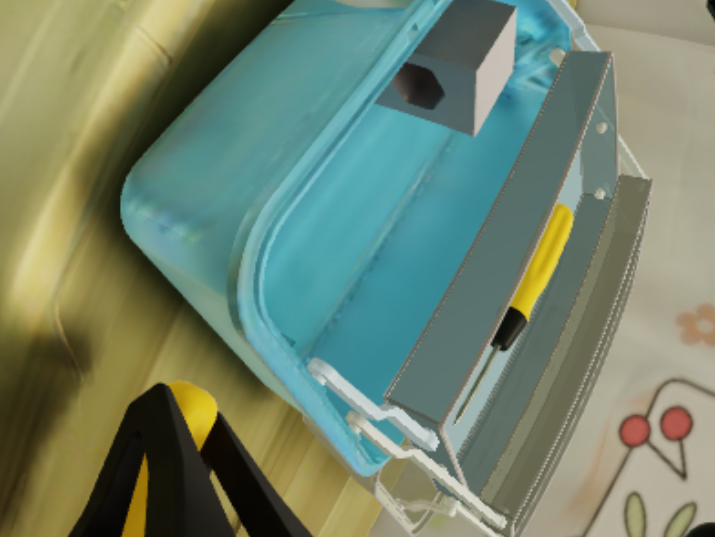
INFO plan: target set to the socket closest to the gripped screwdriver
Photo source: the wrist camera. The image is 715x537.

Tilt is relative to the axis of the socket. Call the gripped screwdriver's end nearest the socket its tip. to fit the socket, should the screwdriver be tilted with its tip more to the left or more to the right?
right

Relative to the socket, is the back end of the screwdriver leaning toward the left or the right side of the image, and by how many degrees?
Toward the right side, 8 degrees

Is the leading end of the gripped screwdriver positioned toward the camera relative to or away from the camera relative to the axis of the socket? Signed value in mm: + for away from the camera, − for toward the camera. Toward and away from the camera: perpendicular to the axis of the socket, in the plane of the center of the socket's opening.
-9

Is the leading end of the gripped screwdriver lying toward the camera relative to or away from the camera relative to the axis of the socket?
toward

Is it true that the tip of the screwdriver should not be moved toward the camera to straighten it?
Yes

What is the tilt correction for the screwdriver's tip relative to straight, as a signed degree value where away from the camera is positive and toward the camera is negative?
+3°
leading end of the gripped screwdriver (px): (197, 386)
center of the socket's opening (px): (417, 86)
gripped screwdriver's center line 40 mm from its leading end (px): (132, 512)
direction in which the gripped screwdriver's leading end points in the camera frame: [0.46, -0.88, 0.13]
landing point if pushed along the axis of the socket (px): (425, 71)
